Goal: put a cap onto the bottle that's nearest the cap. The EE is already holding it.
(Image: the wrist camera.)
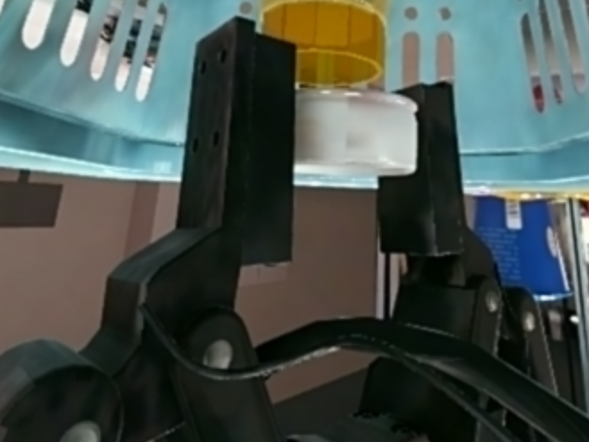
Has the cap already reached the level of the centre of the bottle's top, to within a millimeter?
no

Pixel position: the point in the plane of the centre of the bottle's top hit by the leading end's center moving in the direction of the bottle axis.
(342, 74)

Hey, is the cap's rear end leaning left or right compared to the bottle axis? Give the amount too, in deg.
0 degrees

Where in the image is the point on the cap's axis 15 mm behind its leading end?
(339, 162)

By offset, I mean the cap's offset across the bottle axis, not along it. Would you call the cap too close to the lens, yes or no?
No

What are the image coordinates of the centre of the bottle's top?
(320, 70)

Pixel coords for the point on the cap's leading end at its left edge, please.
(266, 101)

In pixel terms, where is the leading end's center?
(341, 104)

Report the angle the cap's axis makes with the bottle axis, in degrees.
1 degree
